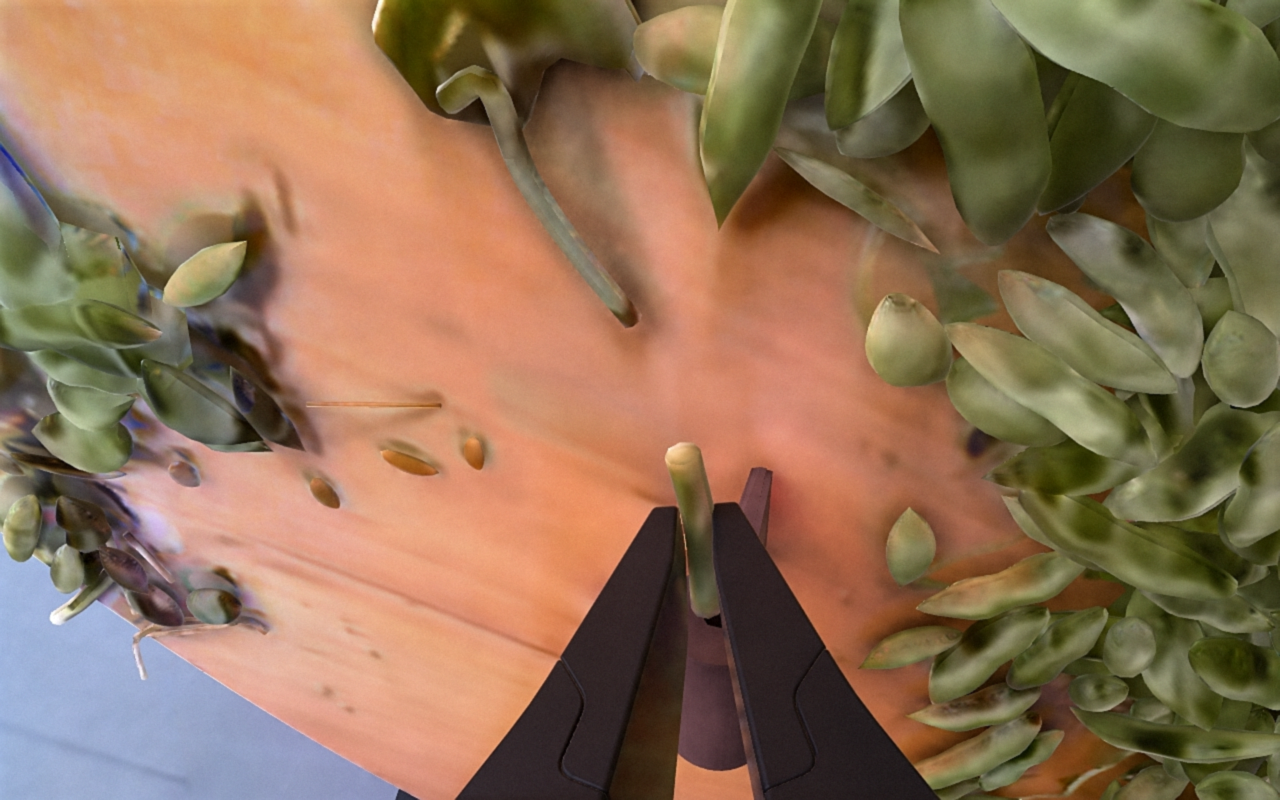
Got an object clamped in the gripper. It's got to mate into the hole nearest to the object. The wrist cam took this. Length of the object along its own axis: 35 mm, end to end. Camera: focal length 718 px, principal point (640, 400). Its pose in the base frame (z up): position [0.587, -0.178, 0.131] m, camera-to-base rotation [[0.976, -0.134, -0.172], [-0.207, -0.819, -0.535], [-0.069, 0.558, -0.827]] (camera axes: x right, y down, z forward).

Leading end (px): (706, 607)
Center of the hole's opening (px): (720, 613)
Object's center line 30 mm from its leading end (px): (686, 475)
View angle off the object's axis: 40°
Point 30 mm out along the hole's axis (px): (724, 489)
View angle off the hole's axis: 40°
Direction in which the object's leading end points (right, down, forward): [0.15, 0.82, 0.55]
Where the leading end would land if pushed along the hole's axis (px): (706, 631)
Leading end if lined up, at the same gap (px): (721, 589)
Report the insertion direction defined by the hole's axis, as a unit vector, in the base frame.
[-0.17, -0.99, 0.00]
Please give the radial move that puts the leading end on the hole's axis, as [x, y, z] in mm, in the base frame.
[2.5, -0.4, -4.0]
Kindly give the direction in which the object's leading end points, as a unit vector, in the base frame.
[-0.06, -1.00, -0.01]
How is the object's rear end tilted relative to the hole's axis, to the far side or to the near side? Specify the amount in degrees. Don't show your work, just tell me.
Near side, 1°
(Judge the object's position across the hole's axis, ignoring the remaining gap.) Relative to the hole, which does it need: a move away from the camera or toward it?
away
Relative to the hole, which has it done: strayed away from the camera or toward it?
toward
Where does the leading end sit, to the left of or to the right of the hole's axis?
Left
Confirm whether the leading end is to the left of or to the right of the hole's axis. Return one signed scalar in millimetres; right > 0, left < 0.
-2.4
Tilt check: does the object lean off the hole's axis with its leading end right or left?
Right
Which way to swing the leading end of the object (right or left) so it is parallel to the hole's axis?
Left
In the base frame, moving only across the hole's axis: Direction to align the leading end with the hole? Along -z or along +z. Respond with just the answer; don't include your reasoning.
-z
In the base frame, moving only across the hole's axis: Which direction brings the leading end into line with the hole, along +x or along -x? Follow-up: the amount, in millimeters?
+x, 2.5 mm
